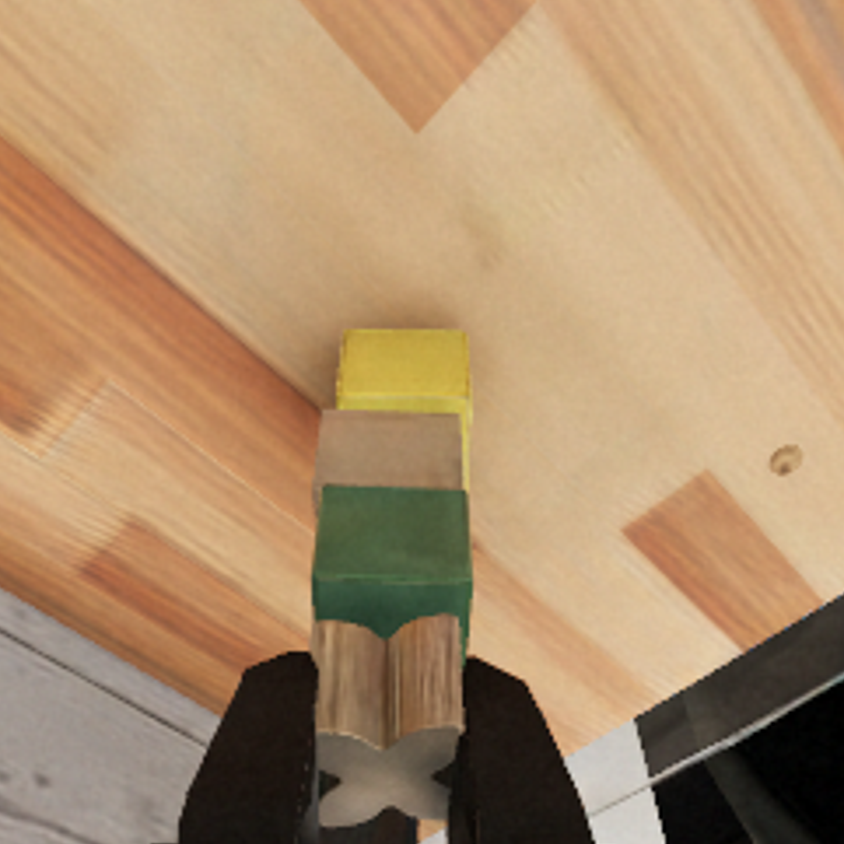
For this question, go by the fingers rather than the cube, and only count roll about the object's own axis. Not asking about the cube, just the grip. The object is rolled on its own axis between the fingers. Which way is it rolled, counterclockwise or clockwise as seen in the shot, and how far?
Counterclockwise, 7°
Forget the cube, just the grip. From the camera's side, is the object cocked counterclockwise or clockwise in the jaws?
counterclockwise
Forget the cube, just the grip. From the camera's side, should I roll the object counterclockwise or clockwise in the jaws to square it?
clockwise
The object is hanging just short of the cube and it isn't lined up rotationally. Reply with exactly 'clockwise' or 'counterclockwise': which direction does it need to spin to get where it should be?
clockwise
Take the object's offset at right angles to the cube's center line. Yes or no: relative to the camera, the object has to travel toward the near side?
No
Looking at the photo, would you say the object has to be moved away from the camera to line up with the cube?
Yes
